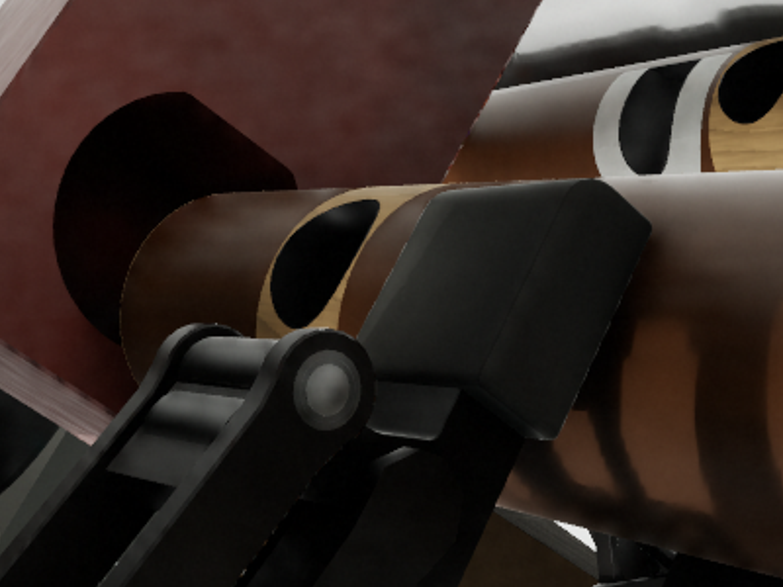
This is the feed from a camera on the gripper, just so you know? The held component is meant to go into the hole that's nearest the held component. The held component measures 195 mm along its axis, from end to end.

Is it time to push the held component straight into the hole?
No. Tilt the held component's rear end 2 deg closer to the camera, pivoting on its leading end. Move the held component 11 mm up in the image and 5 mm closer to the camera. Then push it straight in.
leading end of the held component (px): (231, 312)
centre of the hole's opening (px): (183, 224)
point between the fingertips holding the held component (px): (698, 325)
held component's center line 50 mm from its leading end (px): (462, 335)
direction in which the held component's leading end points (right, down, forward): [-0.55, 0.08, 0.83]
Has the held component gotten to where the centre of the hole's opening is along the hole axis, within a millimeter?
no
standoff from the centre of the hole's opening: 5 mm
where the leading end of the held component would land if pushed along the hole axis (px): (215, 311)
